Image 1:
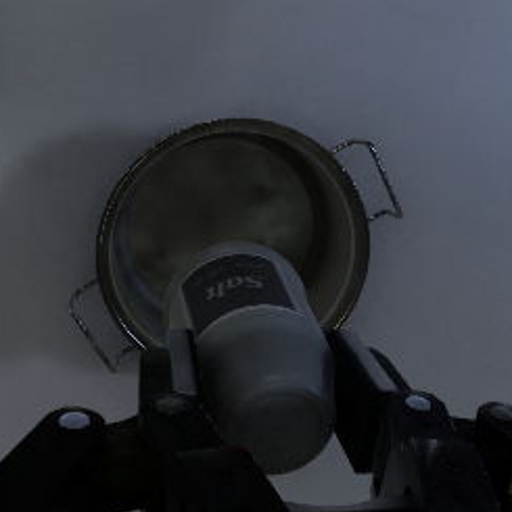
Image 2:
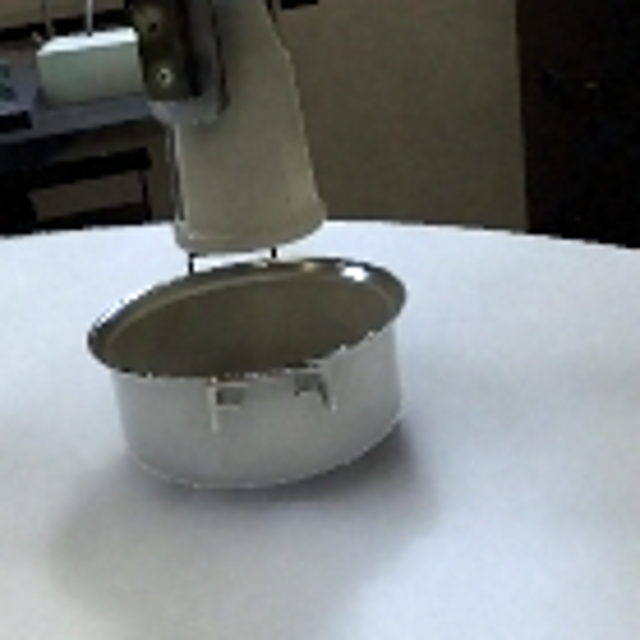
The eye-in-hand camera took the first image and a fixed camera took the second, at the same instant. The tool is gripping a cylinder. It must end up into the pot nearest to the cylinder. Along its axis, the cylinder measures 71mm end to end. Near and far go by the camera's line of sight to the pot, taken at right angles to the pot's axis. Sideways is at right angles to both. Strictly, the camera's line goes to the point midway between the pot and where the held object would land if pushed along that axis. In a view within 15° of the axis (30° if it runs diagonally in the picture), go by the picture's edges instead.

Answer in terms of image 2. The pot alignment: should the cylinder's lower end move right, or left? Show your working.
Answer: Leading end at [250, 231], pot at [246, 310]
Gap along the axis ≈ 27.3 mm
Pushed straight in, it lands at [264, 316]
Its miss has a component of 16.6 px right
Scale that way ≈ 3.24 px/mm
Offset = 16.6 / 3.24 = 5.1 mm
So: Left

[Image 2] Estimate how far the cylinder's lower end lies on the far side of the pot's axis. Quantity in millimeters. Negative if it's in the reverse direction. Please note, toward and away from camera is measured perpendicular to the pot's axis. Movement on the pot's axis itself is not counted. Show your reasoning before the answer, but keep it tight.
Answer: Image 2: leading end at [250, 231], pot at [246, 310]
Image 1: leading end at [234, 309], pot at [236, 258]
Let g be the gap along the axis, d the offset away from image 2's camera, and s the offset to the right in image 2
s ≈ 5.1 mm
In image 2 it looks 23.1 mm out along the axis: 0.94 g + 0.34 d = 23.1
In image 1 it looks -7.8 mm across the axis (right is positive): 1.0 d - 0.01 s = -7.8
Solving: g = 27.4 mm, d = -7.7 mm
So: -7.7

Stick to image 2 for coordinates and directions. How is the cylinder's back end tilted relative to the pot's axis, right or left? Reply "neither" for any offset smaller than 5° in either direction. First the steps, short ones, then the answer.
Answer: Leading end at [250, 231]
50 mm back along its center line: [224, 67]
If it were straight, that would be at [224, 67]
The difference has a component of 0.0 px right
At about 3.43 px/mm, that's 0.0 / 3.43 = 0.0 mm
Its back end leans asin(0.0 / 50) = 0° that way
So: neither

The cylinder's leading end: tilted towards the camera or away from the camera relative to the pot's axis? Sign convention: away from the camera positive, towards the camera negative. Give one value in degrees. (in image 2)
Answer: 0
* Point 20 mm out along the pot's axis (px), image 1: [246, 277]
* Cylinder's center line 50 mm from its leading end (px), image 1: [262, 385]
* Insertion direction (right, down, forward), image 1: [-0.01, -0.39, 0.92]
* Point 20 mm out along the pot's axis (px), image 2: [236, 249]
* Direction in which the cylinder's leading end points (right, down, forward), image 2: [0.16, 0.97, 0.21]
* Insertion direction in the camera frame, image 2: [0.16, 0.97, 0.20]
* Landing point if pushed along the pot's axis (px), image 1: [223, 280]

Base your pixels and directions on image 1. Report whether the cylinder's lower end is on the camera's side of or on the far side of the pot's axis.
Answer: Far side

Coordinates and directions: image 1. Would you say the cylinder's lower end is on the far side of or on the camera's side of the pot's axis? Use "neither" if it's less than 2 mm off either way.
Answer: Far side
